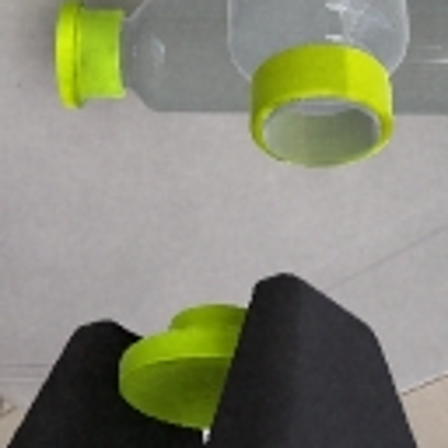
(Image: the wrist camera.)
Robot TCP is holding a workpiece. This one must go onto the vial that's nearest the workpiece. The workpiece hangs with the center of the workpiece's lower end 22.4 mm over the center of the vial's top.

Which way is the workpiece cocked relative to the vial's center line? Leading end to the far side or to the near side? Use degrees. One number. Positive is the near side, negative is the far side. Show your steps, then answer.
If it were straight, the workpiece would be seen about 66° from end-on
It's seen about 67° from end-on
Its tail end leans 67 - 66 = 1° to the far side, so its leading end points to the near side
Answer: 1

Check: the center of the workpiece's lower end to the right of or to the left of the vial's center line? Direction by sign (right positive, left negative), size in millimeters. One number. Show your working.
Leading end at (224, 325), vial at (321, 132)
Gap along the axis ≈ 22.4 mm
Pushed straight on, it lands at (228, 114)
Its miss has a component of 93.1 px left
Scale that way ≈ 10.11 px/mm
Offset = 93.1 / 10.11 = 9.2 mm
Answer: -9.2

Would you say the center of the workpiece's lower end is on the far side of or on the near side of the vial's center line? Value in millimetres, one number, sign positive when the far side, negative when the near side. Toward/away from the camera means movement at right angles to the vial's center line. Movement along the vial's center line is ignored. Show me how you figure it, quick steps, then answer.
Leading end at (224, 325), vial at (321, 132)
Gap along the axis ≈ 22.4 mm
Pushed straight on, it lands at (228, 114)
Its miss has a component of 17.4 px to the near side
Scale that way ≈ 5.5 px/mm
Offset = 17.4 / 5.5 = 3.2 mm
Answer: -3.2

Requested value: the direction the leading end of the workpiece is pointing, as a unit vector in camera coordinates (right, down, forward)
[0.08, -0.81, 0.59]

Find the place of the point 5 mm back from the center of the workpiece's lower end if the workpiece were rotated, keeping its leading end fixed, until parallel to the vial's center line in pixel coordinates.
(223, 380)

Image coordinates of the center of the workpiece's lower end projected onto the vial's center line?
(328, 342)
